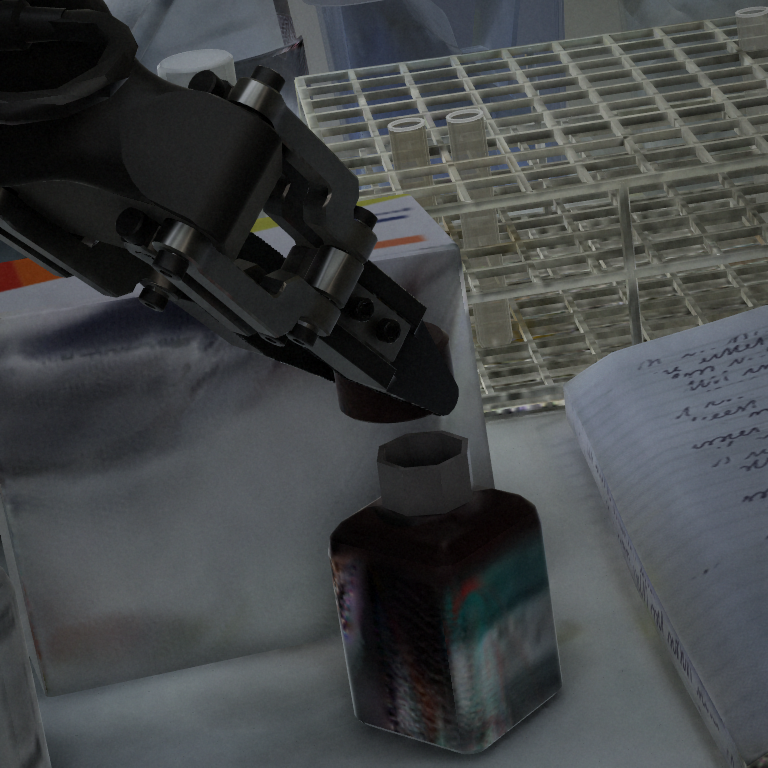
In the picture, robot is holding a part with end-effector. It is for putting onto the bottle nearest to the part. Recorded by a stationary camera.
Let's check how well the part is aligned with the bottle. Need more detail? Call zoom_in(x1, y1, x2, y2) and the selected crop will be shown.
zoom_in(290, 300, 530, 540)
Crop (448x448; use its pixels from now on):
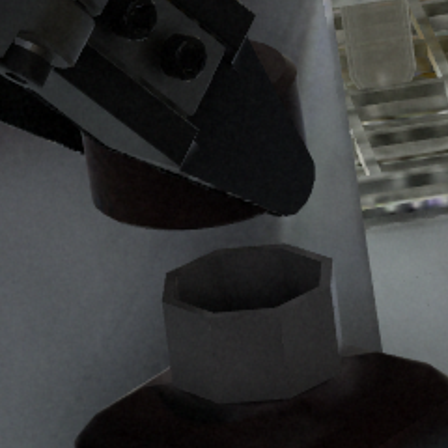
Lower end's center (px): [201, 187]
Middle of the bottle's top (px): [248, 280]
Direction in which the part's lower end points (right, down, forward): [0.12, 0.92, 0.38]
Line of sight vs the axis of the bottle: 66 degrees
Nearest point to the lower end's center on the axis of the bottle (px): [237, 192]
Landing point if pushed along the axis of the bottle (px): [213, 275]

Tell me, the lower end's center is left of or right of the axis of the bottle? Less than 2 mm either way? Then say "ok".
Left

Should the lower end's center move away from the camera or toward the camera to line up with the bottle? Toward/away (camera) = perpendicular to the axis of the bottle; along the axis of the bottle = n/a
Toward

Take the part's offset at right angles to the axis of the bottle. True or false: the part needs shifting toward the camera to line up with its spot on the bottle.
True
